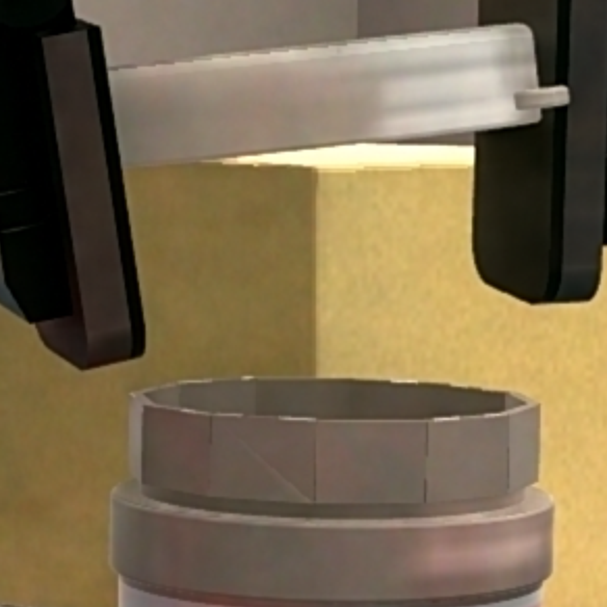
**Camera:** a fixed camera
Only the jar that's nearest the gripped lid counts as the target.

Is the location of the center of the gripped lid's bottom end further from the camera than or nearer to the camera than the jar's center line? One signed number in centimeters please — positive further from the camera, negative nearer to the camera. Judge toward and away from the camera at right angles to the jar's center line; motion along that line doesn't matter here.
-0.11
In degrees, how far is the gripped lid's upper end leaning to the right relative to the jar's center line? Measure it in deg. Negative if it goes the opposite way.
-7
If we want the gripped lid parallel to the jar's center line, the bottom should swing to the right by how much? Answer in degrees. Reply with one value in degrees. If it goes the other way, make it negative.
-7
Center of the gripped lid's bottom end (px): (309, 145)
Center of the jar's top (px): (333, 397)
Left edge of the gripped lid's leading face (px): (76, 170)
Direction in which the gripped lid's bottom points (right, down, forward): [0.11, 0.99, 0.03]
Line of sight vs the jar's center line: 84°
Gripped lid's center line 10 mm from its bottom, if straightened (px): (310, 55)
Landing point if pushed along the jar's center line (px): (304, 398)
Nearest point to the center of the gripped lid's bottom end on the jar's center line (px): (337, 145)
